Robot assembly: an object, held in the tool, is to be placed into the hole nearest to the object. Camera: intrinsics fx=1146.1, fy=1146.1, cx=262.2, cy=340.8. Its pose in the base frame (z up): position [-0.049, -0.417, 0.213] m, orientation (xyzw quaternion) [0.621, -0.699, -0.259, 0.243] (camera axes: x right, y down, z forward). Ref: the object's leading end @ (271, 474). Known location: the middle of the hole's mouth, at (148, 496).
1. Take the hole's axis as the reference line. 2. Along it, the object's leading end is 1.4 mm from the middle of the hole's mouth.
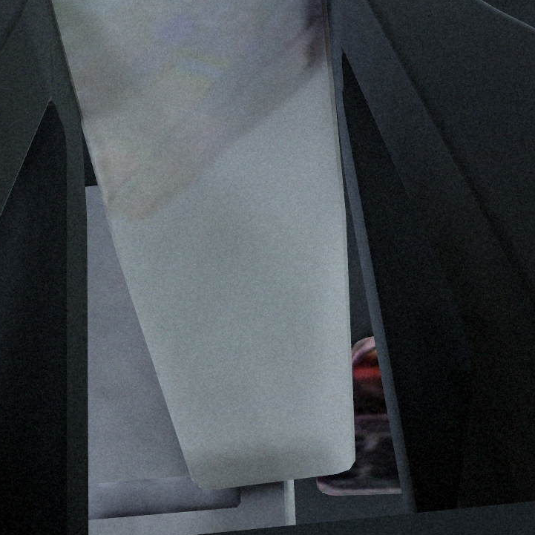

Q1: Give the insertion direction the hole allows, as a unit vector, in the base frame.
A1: [-1.00, 0.00, 0.00]
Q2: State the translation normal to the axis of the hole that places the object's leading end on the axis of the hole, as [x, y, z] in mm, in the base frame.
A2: [0.0, 19.1, 1.1]
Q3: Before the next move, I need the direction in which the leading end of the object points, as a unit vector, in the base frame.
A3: [-0.99, 0.01, -0.15]
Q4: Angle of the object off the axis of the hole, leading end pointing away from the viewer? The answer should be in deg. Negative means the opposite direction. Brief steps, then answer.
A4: Leading end at (271, 474)
50 mm back along its center line: (234, 245)
If it were straight, that would be at (228, 204)
The difference has a component of 37.1 px toward the viewer
At about 4.84 px/mm, that's 37.1 / 4.84 = 7.7 mm
Its tail end leans asin(7.7 / 50) = 9° that way, so its leading end points away from the viewer
=> 9
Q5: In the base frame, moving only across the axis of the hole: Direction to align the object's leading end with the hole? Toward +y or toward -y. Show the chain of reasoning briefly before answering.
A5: Move to the right ≈ -19.0 mm, along [0.00, -0.98, -0.17]
Move away from the viewer ≈ 2.3 mm, along [0.00, 0.17, -0.98]
y: -19.0 × -0.98 + 2.3 × 0.17 = 19.0 mm
=> +y
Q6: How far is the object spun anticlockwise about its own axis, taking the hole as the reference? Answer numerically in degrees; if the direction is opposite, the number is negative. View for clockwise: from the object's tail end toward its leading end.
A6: 2
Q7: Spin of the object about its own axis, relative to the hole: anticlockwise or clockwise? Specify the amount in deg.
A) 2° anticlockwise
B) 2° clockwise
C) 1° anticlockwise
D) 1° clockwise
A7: A
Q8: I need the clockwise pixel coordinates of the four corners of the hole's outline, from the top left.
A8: (60, 486), (240, 471), (240, 507), (54, 522)
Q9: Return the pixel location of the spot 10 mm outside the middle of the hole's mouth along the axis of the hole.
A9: (136, 452)
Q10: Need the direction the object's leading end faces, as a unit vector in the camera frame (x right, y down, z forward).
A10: [0.09, 0.63, 0.77]
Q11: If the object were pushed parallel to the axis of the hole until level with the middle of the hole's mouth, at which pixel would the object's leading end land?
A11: (272, 480)
